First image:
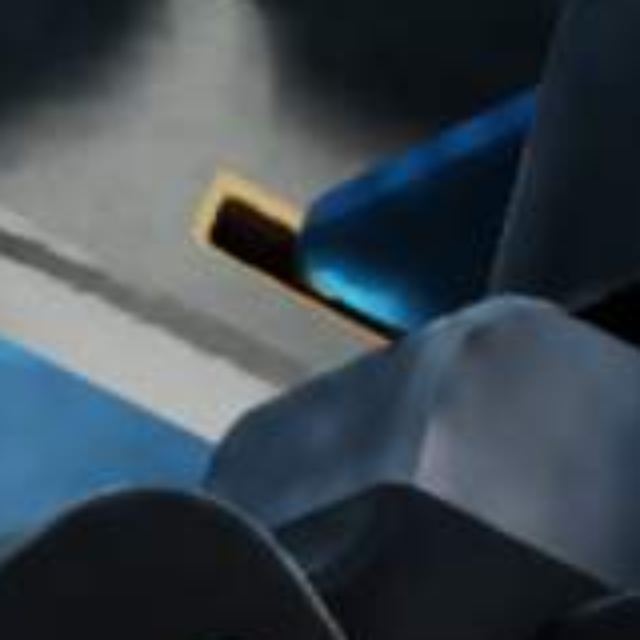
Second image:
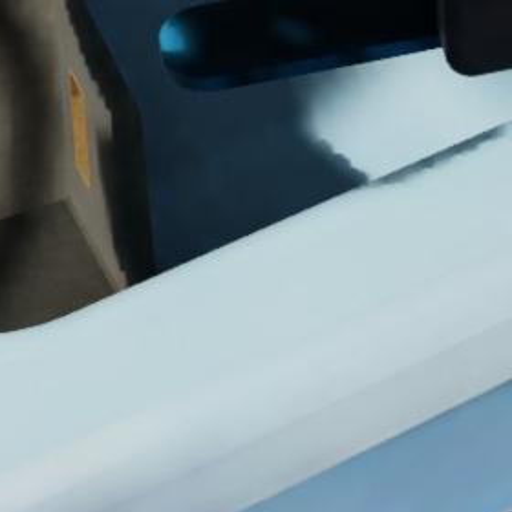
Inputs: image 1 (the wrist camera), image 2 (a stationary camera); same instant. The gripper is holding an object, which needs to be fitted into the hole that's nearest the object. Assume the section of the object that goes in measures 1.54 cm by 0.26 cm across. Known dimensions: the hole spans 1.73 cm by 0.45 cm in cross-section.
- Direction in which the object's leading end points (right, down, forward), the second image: [-0.98, 0.18, 0.05]
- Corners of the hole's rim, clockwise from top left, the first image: (230, 177), (441, 294), (417, 357), (204, 242)

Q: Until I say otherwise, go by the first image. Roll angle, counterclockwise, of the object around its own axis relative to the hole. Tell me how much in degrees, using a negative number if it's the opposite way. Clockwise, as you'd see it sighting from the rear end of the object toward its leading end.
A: -1

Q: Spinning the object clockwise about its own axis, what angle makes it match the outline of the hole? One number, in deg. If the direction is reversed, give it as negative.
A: -1

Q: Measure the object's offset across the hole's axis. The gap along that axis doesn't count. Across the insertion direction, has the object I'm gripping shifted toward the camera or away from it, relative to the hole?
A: It has shifted toward the camera.

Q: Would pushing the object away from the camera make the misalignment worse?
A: No

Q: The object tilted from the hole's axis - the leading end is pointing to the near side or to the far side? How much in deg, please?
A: Near side, 3°
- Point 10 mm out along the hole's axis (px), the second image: (152, 103)
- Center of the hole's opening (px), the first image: (325, 268)
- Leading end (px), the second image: (160, 55)
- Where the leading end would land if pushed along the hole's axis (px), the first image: (256, 298)
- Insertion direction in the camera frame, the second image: [-0.92, 0.29, 0.26]
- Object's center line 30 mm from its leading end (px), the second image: (393, 11)
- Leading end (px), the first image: (366, 294)
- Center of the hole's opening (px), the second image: (79, 127)
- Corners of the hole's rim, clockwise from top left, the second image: (69, 71), (82, 95), (89, 184), (76, 160)
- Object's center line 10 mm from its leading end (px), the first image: (462, 248)
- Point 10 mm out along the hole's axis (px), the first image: (412, 264)
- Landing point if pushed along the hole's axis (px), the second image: (67, 87)

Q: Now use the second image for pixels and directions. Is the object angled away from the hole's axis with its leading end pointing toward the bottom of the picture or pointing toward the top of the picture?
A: Up

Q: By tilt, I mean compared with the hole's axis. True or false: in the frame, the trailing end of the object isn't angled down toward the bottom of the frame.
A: False

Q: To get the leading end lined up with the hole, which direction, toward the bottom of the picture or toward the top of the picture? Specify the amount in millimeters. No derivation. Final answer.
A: Down, 5.4 mm

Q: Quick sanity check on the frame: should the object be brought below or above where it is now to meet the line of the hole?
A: Below
